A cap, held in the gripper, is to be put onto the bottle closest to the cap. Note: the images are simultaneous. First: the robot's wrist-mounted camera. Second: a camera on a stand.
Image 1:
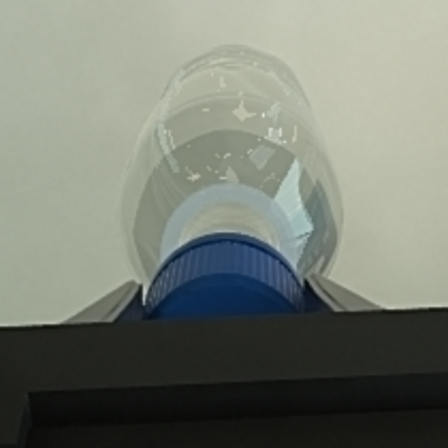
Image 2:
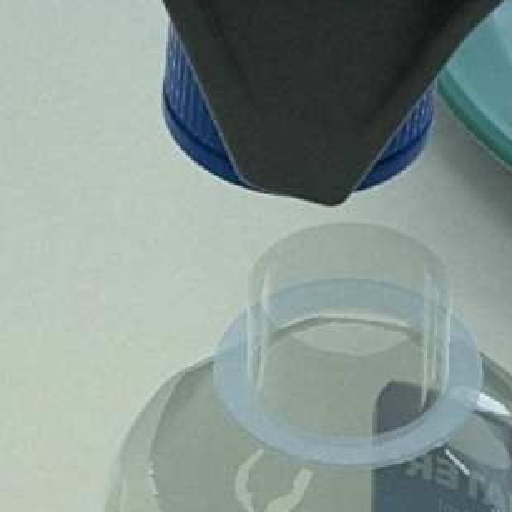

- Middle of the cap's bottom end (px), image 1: [225, 314]
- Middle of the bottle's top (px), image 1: [227, 279]
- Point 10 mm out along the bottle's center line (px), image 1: [227, 302]
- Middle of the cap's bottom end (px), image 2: [297, 110]
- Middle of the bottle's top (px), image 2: [349, 290]
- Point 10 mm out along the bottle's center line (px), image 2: [350, 226]
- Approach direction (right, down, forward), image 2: [0.02, 0.72, 0.70]
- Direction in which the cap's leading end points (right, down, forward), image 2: [-0.04, 0.72, 0.69]
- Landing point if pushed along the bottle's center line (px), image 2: [296, 295]
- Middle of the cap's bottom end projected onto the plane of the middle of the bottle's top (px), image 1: [228, 249]
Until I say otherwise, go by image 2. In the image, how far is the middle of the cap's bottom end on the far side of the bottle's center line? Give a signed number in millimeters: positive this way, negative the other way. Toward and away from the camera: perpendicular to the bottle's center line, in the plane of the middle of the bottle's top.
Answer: -0.9
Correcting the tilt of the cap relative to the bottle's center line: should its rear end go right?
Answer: No
